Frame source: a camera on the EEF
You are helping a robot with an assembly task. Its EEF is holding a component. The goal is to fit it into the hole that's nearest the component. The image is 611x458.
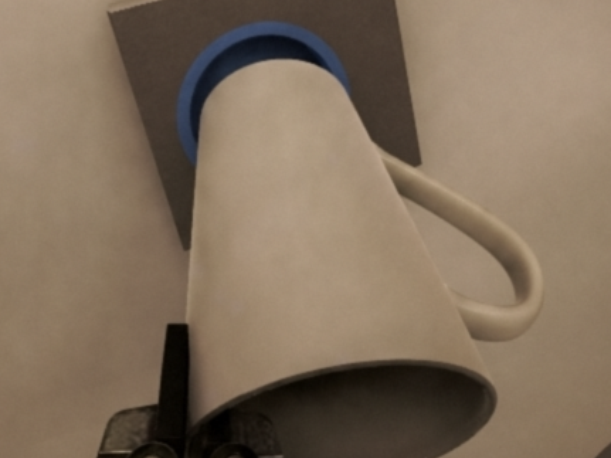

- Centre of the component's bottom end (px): (275, 120)
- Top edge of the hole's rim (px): (267, 34)
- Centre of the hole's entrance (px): (267, 111)
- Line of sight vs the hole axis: 22.5°
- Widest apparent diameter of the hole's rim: 155 px
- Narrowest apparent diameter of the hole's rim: 142 px
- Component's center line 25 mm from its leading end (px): (283, 159)
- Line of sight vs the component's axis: 42.2°
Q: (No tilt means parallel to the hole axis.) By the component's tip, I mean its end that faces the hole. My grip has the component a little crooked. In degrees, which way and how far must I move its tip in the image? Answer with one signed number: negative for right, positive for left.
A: 7.2°
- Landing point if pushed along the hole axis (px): (267, 111)
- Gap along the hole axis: 14.8 mm
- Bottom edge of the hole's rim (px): (267, 183)
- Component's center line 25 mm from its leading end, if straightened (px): (292, 137)
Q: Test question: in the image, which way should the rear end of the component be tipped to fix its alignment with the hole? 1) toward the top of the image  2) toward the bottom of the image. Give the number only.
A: 1
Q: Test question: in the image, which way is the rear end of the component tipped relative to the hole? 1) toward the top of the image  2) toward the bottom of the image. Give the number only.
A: 2
